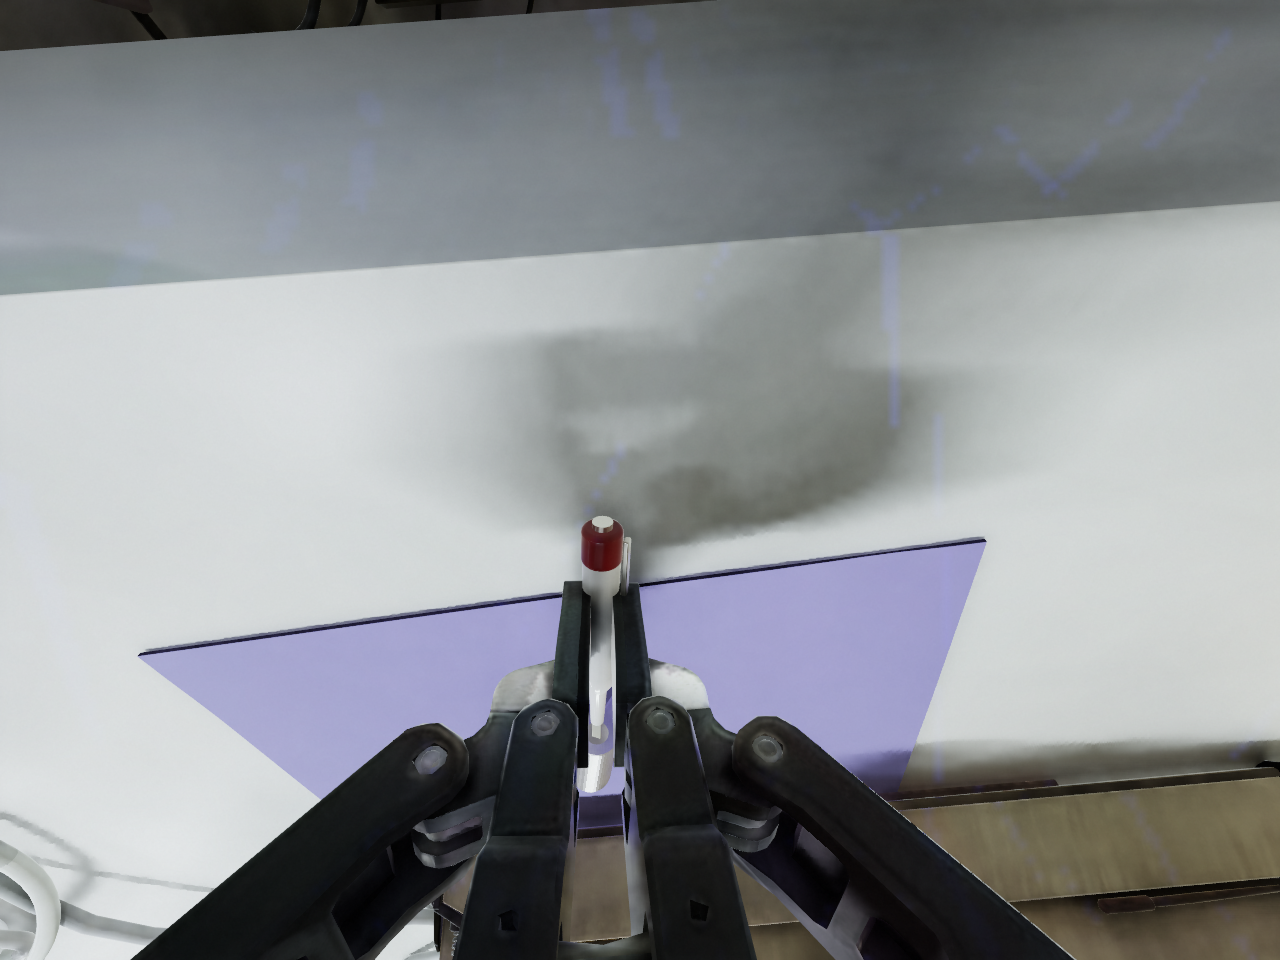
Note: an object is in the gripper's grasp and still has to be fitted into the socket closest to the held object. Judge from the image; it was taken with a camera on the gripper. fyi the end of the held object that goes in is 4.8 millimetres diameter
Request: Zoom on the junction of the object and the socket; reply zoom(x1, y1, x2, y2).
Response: zoom(550, 640, 690, 780)
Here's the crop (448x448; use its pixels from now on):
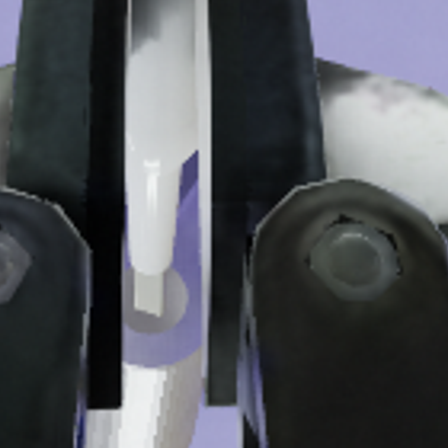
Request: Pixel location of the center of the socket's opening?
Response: x=150, y=297
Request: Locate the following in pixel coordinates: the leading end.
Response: x=149, y=307
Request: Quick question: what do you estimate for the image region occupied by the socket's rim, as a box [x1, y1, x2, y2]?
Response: [113, 261, 187, 334]
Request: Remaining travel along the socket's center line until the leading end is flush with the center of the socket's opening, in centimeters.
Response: 0.93 cm
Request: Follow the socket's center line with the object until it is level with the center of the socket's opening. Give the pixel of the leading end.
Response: x=142, y=354
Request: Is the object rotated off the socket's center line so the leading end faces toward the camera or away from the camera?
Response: toward
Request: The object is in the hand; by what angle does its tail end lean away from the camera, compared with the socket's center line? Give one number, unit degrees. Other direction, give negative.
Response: +7
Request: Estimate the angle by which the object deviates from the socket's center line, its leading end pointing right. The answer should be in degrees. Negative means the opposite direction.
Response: +5
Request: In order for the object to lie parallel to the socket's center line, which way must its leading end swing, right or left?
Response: left
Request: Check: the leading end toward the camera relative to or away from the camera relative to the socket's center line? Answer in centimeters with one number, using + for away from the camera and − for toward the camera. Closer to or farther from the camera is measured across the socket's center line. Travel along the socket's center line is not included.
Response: -0.59
